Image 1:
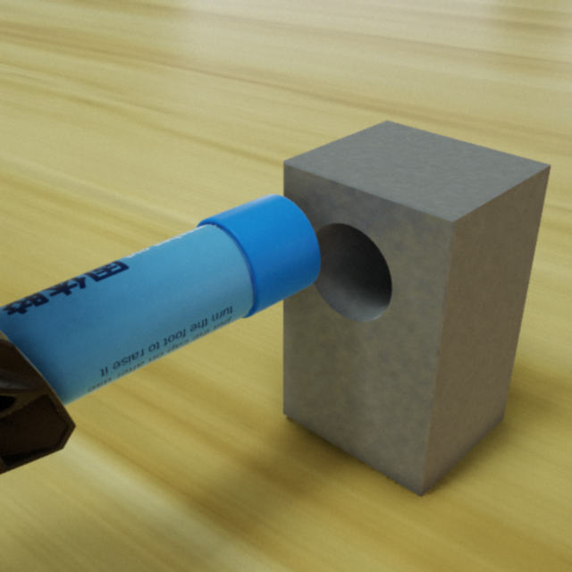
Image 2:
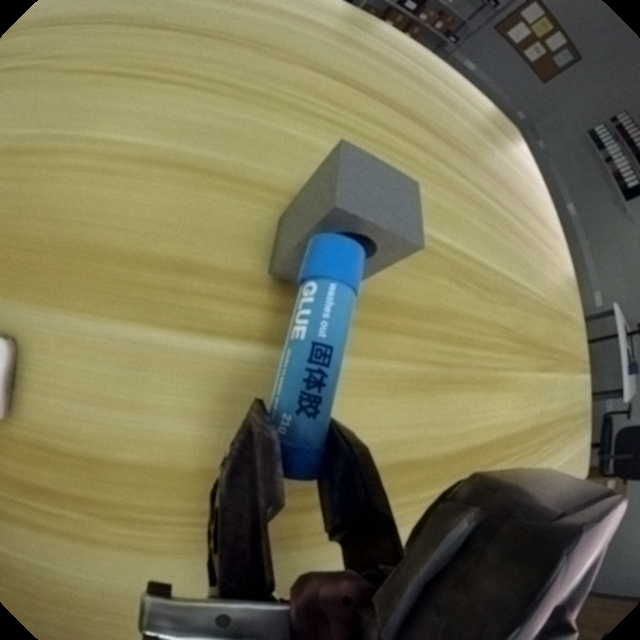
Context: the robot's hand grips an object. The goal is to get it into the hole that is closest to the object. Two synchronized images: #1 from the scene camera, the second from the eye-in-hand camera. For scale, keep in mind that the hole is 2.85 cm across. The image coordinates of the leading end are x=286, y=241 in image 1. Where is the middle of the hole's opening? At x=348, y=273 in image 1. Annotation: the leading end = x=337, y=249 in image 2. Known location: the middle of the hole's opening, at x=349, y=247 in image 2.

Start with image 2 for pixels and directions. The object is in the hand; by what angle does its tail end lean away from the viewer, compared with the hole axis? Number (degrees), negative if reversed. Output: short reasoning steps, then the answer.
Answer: If it were straight, the object would be seen about 59° from end-on
It's seen about 59° from end-on
Its tail end leans 59 - 59 = 0°
=> 0
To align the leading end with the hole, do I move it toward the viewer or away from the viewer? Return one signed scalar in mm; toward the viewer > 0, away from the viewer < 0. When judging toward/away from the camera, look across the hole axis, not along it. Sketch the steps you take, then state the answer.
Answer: Image 2: leading end at x=337, y=249, hole at x=349, y=247
Image 1: leading end at x=286, y=241, hole at x=348, y=273
Let g be the gap along the axis, d the offset away from image 2's camera, and s the offset to the right in image 2
s ≈ -6.1 mm
In image 2 it looks 1.6 mm out along the axis: 0.85 g + 0.52 d + 0.01 s = 1.6
In image 1 it looks -15.2 mm across the axis (down is positive): 0.98 d + 0.22 s = -15.2
Solving: g = 10.6 mm, d = -14.1 mm
=> -14.1
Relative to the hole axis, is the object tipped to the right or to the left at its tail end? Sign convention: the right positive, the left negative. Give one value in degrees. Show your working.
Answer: Leading end at x=337, y=249
50 mm back along its center line: x=312, y=355
If it were straight, that would be at x=326, y=358
The difference has a component of 14.4 px to the left
At about 2.48 px/mm, that's 14.4 / 2.48 = 5.8 mm
Its tail end leans asin(5.8 / 50) = 7° that way, so its leading end points to the right
=> -7
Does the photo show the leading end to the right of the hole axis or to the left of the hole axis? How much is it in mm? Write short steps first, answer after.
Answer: Leading end at x=337, y=249, hole at x=349, y=247
Gap along the axis ≈ 10.6 mm
Pushed straight in, it lands at x=338, y=231
Its miss has a component of 12.4 px to the left
Scale that way ≈ 2.01 px/mm
Offset = 12.4 / 2.01 = 6.2 mm
=> Left, 6.2 mm
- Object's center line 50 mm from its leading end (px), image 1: x=119, y=316
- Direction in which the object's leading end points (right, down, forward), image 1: [0.75, -0.37, 0.54]
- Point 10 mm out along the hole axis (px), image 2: x=348, y=264
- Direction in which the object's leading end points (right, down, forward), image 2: [0.22, -0.93, 0.29]
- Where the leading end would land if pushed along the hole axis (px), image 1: x=313, y=228
